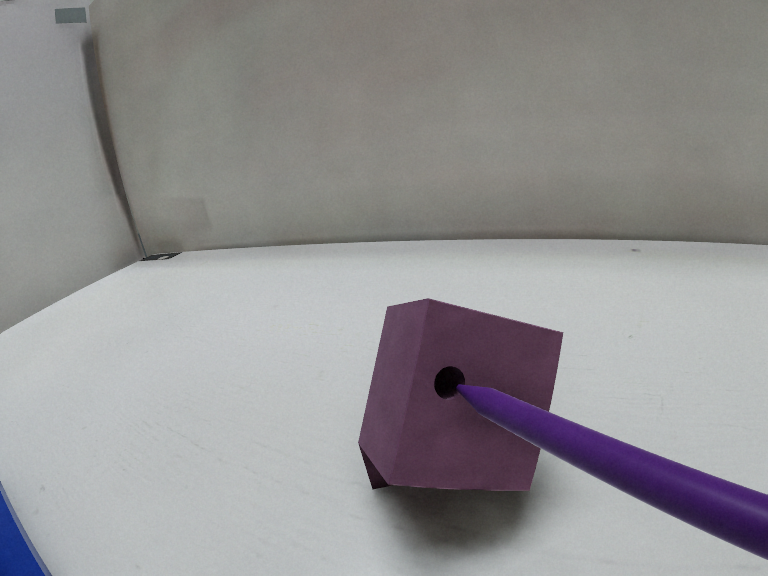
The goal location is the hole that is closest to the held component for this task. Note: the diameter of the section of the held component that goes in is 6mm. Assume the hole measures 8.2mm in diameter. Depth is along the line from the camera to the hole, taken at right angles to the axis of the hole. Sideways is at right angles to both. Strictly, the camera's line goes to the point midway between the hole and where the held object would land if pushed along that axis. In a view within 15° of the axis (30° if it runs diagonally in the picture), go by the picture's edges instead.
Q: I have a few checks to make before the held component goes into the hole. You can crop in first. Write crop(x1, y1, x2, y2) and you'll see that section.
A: crop(400, 300, 540, 440)
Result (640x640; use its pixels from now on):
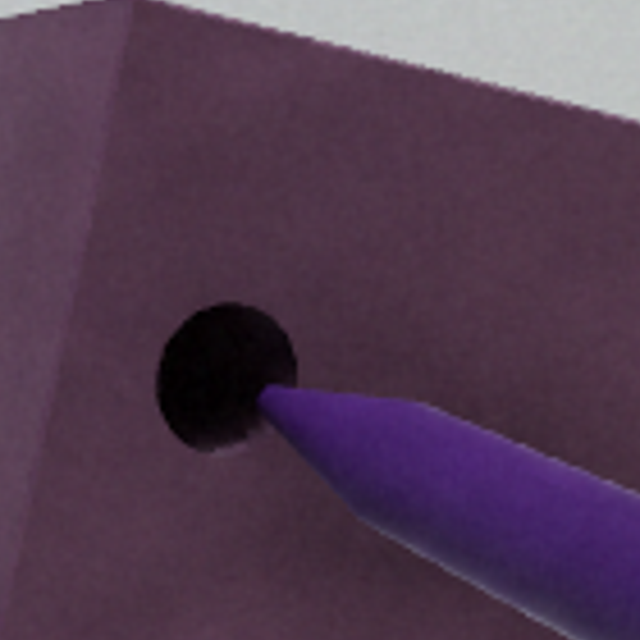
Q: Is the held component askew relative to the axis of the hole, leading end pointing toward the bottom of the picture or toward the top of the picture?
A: Up
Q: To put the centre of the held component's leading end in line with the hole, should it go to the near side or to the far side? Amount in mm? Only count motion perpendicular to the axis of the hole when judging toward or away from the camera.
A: 0.5 mm to the near side
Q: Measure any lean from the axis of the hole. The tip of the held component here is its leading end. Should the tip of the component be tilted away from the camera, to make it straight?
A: Yes
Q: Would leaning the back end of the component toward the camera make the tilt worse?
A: No
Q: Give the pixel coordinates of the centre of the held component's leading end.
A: (269, 400)
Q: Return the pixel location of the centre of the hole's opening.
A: (227, 379)
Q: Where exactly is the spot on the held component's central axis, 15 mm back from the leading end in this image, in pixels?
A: (422, 477)
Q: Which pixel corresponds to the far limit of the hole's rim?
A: (293, 399)
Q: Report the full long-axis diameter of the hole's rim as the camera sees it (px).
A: 155
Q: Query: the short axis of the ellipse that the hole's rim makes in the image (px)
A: 138
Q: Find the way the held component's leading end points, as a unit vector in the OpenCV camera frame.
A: [-0.28, 0.00, 0.96]
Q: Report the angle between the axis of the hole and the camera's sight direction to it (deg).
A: 25.4
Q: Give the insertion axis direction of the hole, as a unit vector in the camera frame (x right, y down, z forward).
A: [-0.25, 0.10, 0.96]
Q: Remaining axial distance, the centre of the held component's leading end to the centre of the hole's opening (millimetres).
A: 4.4 mm
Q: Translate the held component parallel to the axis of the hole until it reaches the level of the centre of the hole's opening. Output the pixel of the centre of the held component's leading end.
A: (234, 389)
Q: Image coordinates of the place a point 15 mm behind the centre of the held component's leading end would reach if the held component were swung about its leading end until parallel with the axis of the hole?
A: (416, 445)
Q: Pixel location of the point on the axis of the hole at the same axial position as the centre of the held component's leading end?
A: (263, 390)
